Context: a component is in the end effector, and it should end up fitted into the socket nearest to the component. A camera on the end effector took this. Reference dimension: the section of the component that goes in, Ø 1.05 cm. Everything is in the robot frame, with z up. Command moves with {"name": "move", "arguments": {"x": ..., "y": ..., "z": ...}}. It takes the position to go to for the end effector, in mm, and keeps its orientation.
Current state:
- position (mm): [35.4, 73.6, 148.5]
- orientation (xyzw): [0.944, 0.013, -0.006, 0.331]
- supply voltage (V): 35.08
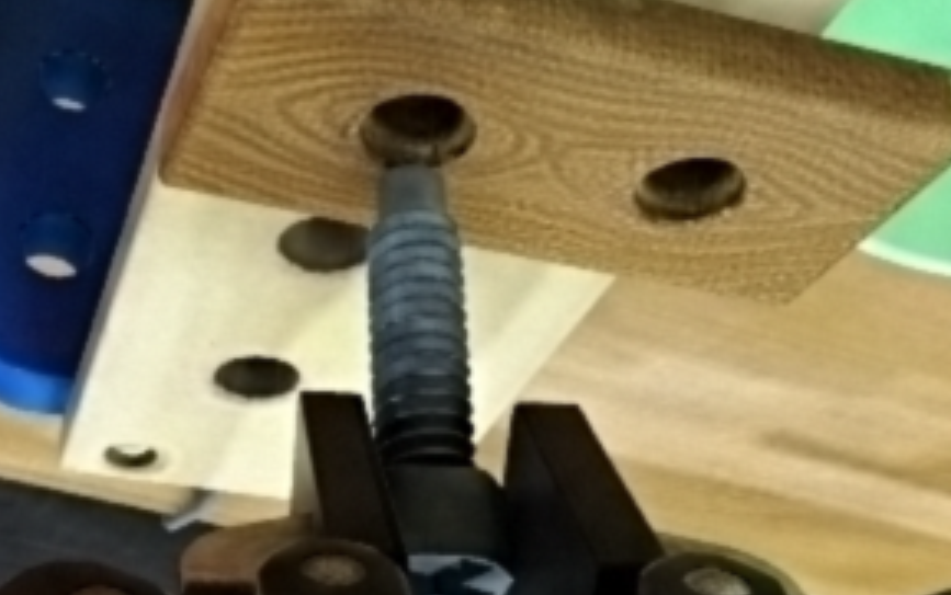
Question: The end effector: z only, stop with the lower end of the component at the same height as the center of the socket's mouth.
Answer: {"name": "move", "arguments": {"x": 35.4, "y": 73.6, "z": 146.5}}
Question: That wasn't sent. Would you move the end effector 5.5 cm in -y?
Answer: {"name": "move", "arguments": {"x": 35.4, "y": 18.6, "z": 148.5}}
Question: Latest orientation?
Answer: [0.944, 0.013, -0.006, 0.331]
